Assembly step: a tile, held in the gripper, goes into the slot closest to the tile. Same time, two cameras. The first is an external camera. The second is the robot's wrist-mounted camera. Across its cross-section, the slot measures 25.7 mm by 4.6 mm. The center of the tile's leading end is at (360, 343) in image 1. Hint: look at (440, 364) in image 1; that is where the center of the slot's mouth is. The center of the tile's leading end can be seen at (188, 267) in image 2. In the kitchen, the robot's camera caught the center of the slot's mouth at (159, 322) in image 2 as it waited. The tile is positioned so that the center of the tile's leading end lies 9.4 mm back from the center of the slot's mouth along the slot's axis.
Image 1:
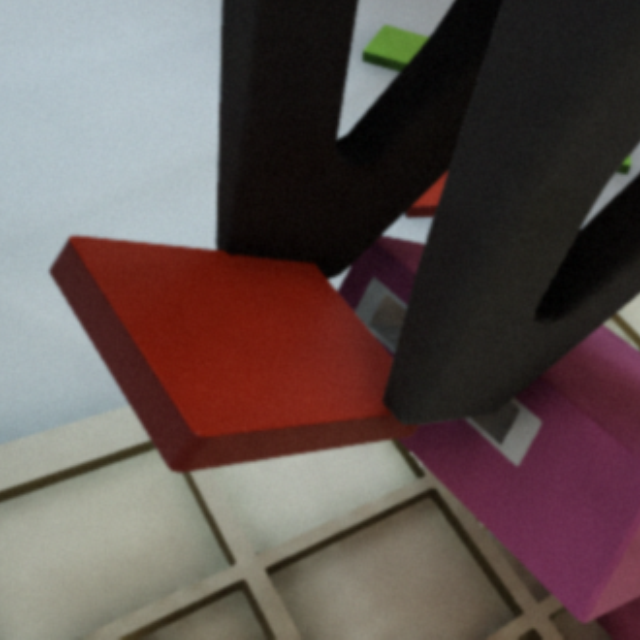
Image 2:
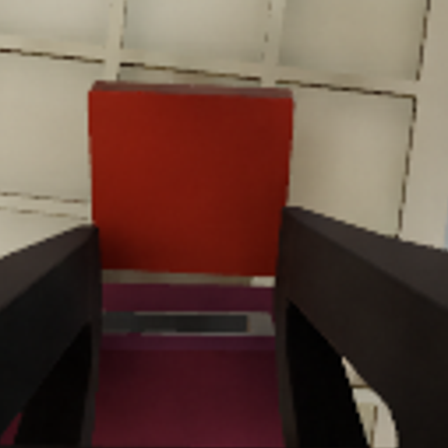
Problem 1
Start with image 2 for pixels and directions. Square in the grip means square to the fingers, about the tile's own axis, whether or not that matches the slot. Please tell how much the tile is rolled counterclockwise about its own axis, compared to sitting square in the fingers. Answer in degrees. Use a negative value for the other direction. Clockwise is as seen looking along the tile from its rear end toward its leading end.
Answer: -4.1
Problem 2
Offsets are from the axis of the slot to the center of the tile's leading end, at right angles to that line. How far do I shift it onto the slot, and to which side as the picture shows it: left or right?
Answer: 3 mm to the left
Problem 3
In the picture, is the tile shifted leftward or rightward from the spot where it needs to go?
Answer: It's shifted rightward.
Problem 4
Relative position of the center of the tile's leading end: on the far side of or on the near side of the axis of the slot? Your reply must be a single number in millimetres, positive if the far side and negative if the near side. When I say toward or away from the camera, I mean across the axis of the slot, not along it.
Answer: 0
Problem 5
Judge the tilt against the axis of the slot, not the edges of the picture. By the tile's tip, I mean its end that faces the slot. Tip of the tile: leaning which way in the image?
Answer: Right
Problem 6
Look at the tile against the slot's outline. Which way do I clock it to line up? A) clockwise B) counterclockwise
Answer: B
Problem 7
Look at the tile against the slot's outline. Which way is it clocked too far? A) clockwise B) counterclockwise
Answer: A
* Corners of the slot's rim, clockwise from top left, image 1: (385, 292), (520, 410), (501, 445), (368, 324)
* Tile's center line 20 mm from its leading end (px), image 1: (176, 345)
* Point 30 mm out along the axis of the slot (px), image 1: (179, 361)
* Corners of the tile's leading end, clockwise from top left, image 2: (98, 255), (281, 264), (281, 278), (94, 269)
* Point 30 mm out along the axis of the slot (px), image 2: (172, 120)
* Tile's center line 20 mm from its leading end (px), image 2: (190, 127)
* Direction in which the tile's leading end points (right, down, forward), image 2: [-0.02, 0.86, 0.51]
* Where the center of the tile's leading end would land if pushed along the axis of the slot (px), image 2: (183, 324)
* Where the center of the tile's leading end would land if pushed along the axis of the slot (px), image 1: (424, 345)
